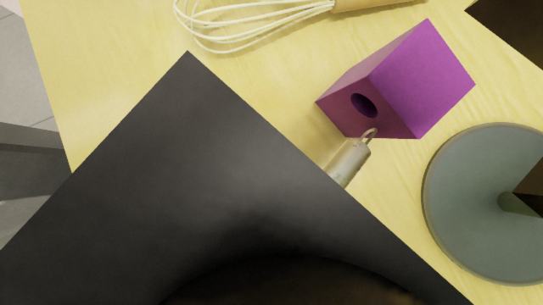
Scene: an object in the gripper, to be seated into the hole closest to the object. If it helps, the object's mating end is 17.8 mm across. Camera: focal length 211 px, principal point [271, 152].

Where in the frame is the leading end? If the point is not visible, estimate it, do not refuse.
[373, 128]
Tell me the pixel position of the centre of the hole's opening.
[363, 105]
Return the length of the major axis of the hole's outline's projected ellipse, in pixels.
33 px
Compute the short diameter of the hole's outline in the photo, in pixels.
16 px
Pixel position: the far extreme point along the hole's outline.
[358, 111]
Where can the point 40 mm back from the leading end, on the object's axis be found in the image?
[339, 171]
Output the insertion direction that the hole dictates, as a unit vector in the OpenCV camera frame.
[0.72, -0.69, 0.02]
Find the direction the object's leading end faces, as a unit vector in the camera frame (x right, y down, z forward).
[0.66, -0.70, 0.28]
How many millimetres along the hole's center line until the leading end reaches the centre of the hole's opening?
1.6 mm
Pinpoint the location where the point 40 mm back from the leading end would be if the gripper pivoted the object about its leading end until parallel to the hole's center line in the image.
[330, 169]
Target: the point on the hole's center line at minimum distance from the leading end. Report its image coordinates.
[361, 107]
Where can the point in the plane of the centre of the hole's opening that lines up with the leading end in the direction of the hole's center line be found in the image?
[375, 127]
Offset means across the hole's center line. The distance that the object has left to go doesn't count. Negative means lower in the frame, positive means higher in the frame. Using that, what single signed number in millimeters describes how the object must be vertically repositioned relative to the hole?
+14.8 mm
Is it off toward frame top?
No
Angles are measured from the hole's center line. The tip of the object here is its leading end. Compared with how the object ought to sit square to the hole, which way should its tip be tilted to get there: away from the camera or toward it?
Toward it
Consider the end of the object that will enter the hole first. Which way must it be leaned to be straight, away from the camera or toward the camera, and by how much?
Toward the camera, 14°
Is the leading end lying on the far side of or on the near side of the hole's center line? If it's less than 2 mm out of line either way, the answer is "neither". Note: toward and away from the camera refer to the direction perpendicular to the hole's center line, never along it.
Far side
